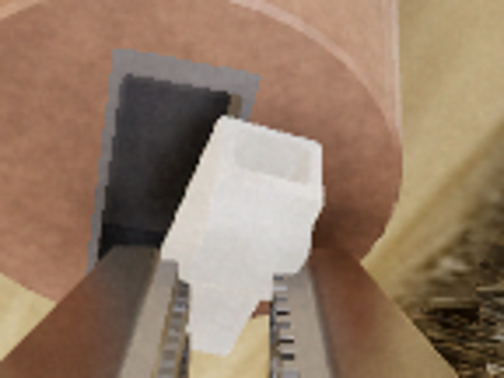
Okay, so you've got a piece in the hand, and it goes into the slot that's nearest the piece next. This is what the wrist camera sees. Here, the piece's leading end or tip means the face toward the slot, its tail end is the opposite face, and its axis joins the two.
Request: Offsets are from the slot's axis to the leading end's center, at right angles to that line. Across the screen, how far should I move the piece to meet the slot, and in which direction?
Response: 6.4 mm to the left
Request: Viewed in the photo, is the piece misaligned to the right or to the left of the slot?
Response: Right
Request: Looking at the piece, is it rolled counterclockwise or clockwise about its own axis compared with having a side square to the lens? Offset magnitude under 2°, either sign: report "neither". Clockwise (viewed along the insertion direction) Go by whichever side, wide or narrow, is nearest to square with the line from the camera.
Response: Clockwise
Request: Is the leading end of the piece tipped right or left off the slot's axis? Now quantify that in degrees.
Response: Left, 1°
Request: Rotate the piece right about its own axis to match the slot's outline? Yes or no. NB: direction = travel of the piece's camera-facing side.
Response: No
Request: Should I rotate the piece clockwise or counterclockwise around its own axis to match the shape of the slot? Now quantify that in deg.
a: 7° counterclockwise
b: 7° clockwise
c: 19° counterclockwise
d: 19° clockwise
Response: a
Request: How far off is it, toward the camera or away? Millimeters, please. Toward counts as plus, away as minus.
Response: -2.9 mm
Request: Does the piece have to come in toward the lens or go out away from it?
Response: in
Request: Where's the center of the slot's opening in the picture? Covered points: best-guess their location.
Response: (161, 192)
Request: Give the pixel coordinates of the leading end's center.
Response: (224, 221)
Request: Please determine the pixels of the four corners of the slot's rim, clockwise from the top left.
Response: (122, 73), (244, 95), (191, 284), (95, 269)
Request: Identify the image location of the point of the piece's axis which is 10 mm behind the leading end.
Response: (222, 305)
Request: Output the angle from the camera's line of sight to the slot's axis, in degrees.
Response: 50°
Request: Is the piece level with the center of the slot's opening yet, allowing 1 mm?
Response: Yes
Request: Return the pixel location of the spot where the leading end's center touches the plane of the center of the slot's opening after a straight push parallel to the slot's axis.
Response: (224, 217)
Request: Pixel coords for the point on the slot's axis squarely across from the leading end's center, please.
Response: (161, 197)
